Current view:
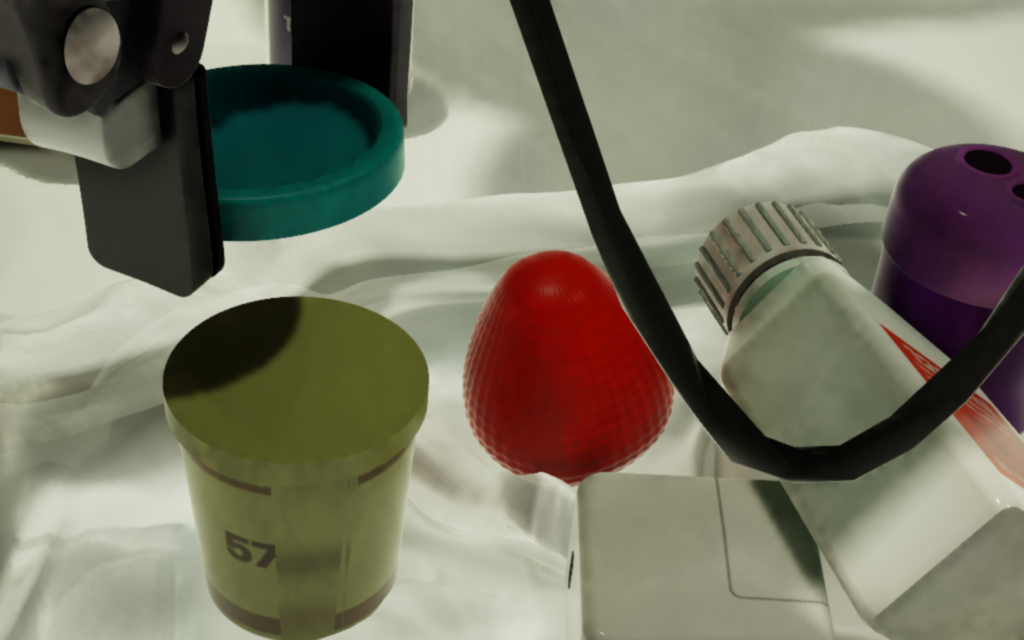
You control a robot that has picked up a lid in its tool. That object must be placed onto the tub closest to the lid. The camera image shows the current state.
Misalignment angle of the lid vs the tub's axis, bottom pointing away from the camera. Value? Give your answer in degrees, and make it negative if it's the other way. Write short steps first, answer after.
If it were straight, the lid would be seen about 59° from end-on
It's seen about 62° from end-on
Its tail end leans 62 - 59 = 3° away from the camera, so its bottom points toward the camera
Answer: -3

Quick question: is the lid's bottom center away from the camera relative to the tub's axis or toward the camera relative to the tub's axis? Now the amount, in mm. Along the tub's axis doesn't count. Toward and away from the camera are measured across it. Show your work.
Bottom at [258, 165], tub at [297, 373]
Gap along the axis ≈ 30.9 mm
Pushed straight on, it lands at [264, 309]
Its miss has a component of 65.0 px away from the camera
Scale that way ≈ 3.39 px/mm
Offset = 65.0 / 3.39 = 19.2 mm
Answer: Away, 19.2 mm

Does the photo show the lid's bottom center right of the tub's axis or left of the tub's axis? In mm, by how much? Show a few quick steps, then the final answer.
Bottom at [258, 165], tub at [297, 373]
Gap along the axis ≈ 30.9 mm
Pushed straight on, it lands at [264, 309]
Its miss has a component of 31.5 px left
Scale that way ≈ 5.61 px/mm
Offset = 31.5 / 5.61 = 5.6 mm
Answer: Left, 5.6 mm

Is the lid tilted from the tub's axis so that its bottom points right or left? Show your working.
Bottom at [258, 165]
10 mm back along its center line: [252, 112]
If it were straight, that would be at [256, 113]
The difference has a component of 3.5 px left
At about 6.05 px/mm, that's 3.5 / 6.05 = 0.6 mm
Its tail end leans asin(0.6 / 10) = 3° that way, so its bottom points right
Answer: Right
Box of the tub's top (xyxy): [165, 297, 427, 460]
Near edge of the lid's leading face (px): [258, 242]
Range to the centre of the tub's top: 24.1 cm
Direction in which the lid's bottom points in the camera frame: [-0.01, 0.82, 0.58]
